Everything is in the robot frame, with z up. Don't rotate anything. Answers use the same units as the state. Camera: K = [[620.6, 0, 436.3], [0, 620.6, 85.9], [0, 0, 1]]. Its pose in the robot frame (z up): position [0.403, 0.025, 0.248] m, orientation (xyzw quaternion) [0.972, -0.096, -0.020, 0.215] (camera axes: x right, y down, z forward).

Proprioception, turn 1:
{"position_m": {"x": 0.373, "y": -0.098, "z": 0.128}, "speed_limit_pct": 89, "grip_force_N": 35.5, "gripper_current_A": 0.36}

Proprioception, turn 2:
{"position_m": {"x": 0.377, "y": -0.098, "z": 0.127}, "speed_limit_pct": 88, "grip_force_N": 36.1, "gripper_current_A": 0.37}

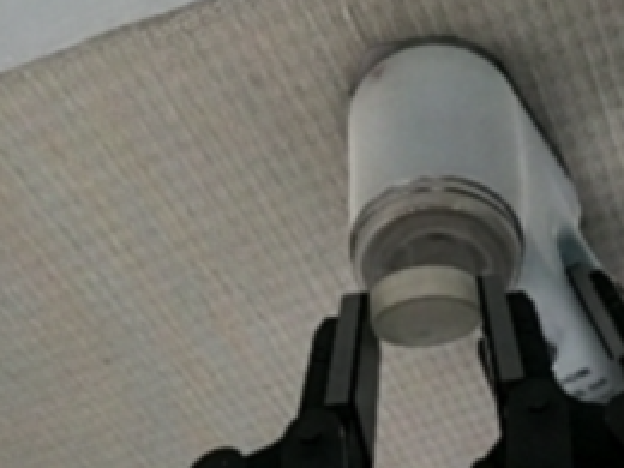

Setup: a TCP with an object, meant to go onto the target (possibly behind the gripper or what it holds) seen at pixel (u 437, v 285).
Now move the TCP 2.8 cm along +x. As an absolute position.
{"x": 0.405, "y": -0.098, "z": 0.127}
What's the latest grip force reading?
36.1 N
